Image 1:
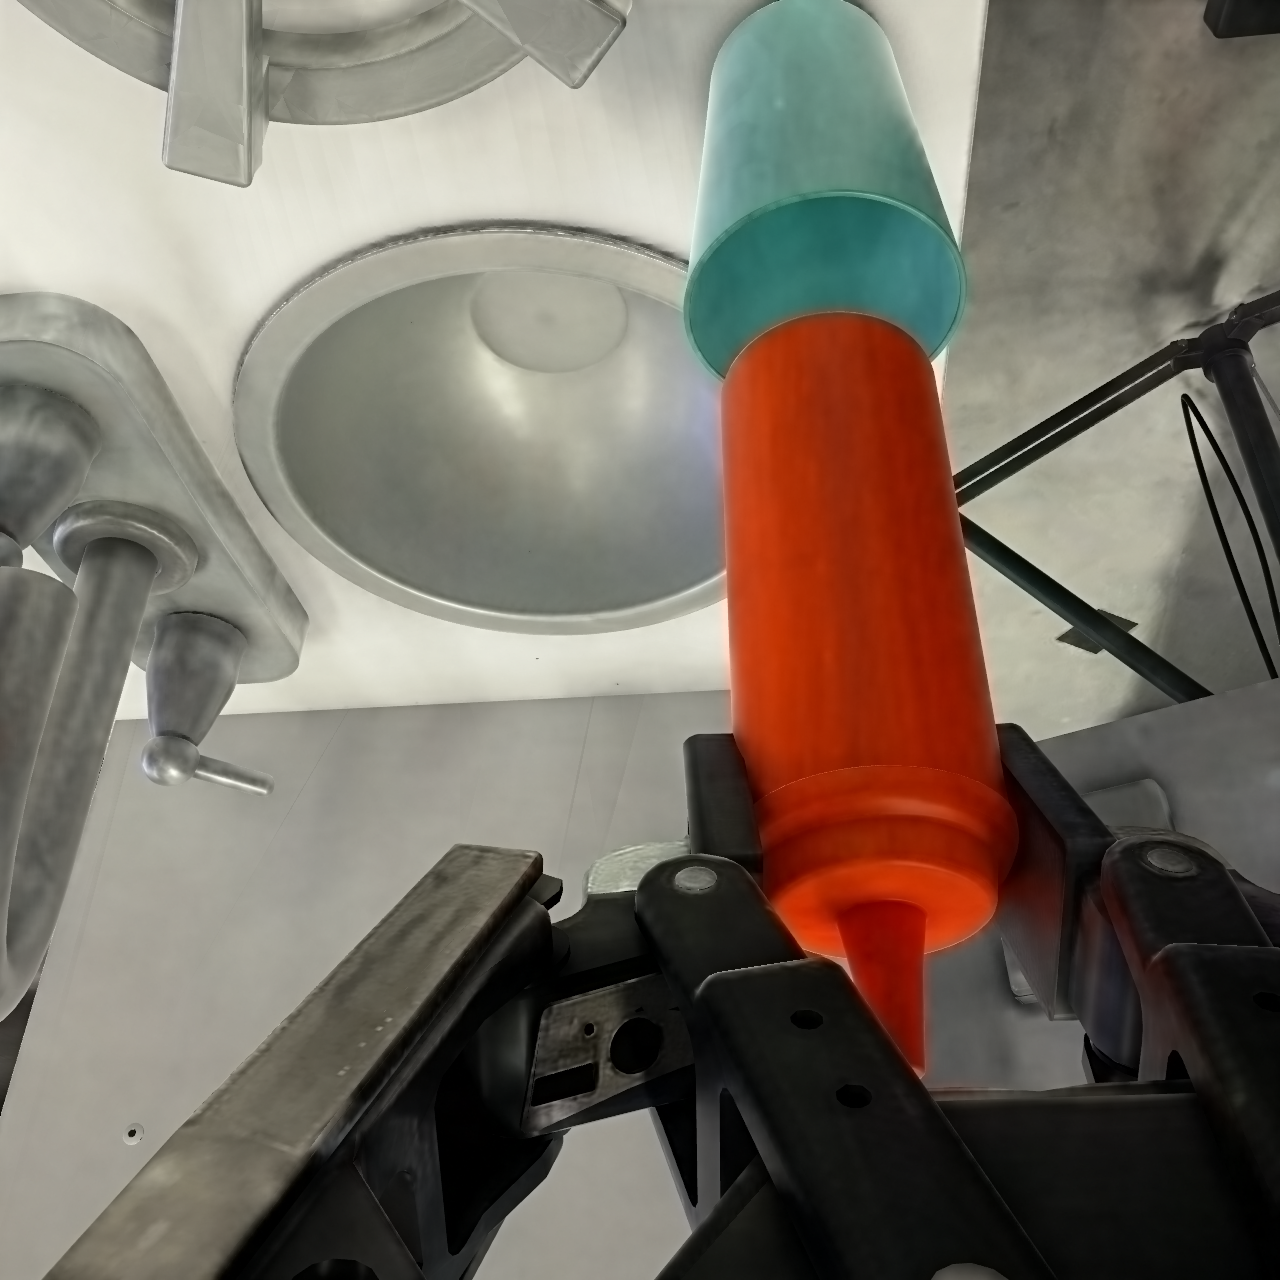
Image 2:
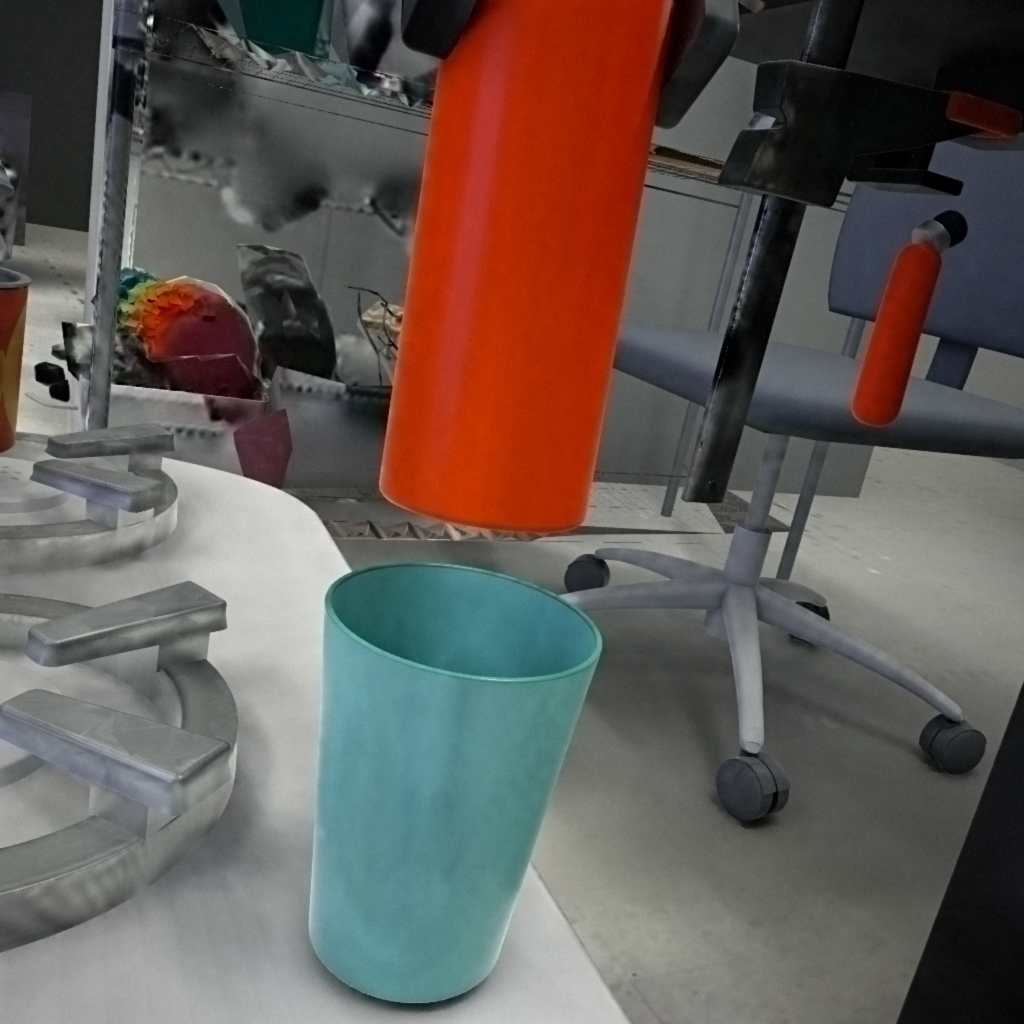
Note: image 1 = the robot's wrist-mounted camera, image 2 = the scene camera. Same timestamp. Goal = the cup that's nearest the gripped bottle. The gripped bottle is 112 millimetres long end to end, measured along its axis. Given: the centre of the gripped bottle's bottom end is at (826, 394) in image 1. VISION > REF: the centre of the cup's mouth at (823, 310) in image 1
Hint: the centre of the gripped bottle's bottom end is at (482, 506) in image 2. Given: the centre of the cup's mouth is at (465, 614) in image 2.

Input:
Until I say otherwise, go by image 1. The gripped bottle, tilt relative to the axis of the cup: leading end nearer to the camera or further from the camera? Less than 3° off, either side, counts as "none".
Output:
further

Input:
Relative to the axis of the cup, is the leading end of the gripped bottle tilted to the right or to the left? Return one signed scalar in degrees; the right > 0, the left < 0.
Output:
0

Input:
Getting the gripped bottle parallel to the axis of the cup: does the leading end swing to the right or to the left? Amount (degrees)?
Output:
0°

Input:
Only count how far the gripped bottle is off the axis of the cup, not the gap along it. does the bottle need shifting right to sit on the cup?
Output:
yes

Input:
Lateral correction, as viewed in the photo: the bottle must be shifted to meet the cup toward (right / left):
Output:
Right

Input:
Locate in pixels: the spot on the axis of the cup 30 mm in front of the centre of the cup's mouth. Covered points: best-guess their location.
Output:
(836, 439)

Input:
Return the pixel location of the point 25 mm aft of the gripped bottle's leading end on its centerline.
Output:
(837, 504)

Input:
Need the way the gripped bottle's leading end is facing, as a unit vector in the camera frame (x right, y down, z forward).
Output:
[0.02, -0.79, 0.61]

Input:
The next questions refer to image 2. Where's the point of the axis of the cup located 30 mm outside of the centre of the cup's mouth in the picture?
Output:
(497, 448)

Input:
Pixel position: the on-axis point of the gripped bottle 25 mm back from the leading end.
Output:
(505, 357)

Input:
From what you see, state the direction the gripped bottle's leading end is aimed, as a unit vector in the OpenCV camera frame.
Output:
[-0.16, 0.96, 0.21]

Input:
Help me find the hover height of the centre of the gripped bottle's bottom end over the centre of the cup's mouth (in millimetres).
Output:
19.9

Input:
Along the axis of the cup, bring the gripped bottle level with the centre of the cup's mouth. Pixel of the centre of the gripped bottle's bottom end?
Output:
(461, 614)

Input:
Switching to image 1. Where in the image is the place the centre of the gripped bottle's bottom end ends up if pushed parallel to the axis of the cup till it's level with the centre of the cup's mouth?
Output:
(818, 311)
